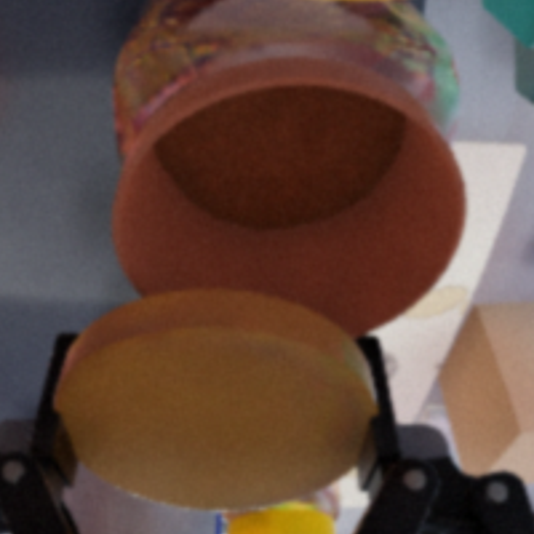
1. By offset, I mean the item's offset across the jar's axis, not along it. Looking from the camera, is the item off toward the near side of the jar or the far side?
Far side
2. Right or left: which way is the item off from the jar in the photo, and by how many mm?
Left, 17.7 mm
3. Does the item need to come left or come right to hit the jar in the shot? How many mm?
Right, 17.7 mm
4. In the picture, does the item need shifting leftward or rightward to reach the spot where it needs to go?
It needs shifting rightward.
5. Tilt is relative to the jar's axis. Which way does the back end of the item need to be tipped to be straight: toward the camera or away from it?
The back end needs to be tipped away from the camera.
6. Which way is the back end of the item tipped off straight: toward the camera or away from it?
The back end is tipped toward the camera.
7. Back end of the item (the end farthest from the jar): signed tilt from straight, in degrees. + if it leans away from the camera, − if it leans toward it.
-7°
